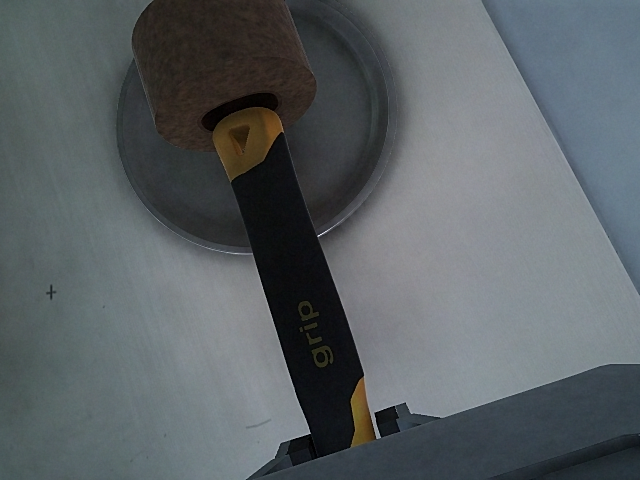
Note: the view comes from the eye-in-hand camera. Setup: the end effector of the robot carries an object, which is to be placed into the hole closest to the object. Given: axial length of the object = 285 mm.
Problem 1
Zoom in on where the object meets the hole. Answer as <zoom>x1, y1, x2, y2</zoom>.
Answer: <zoom>60, 30, 420, 390</zoom>
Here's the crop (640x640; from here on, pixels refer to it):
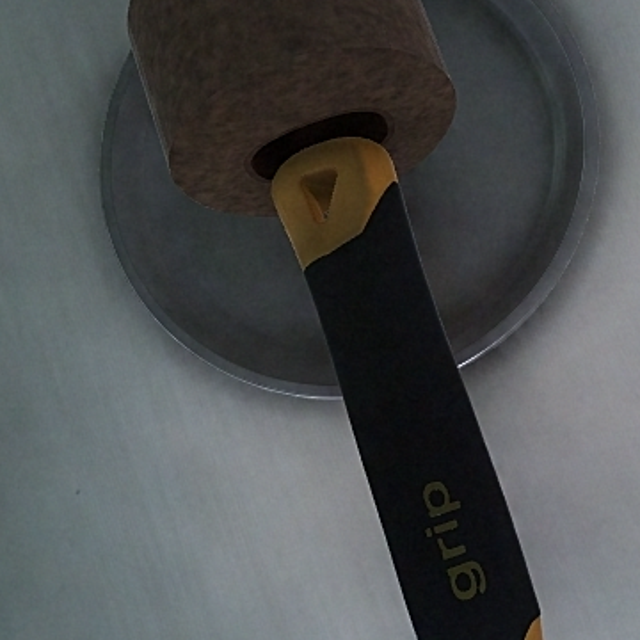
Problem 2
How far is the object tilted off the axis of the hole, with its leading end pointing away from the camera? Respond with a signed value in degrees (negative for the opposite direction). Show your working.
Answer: If it were straight, the object would be seen about 62° from end-on
It's seen about 56° from end-on
Its back end leans 62 - 56 = 6° towards the camera, so its leading end points away from the camera
Answer: 6
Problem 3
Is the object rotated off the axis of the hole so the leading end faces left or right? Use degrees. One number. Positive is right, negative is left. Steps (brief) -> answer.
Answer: Leading end at (325, 158)
50 mm back along its center line: (373, 307)
If it were straight, that would be at (378, 312)
The difference has a component of 3.8 px left
At about 3.53 px/mm, that's 3.8 / 3.53 = 1.1 mm
Its back end leans asin(1.1 / 50) = 1° that way, so its leading end points right
Answer: 1
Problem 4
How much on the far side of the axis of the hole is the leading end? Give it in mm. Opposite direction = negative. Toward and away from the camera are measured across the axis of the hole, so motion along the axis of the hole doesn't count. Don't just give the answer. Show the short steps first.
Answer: Leading end at (325, 158), hole at (321, 147)
Gap along the axis ≈ 0.8 mm
Pushed straight in, it lands at (324, 155)
Its miss has a component of 8.5 px away from the camera
Scale that way ≈ 1.7 px/mm
Offset = 8.5 / 1.7 = 5.0 mm
Answer: 5.0
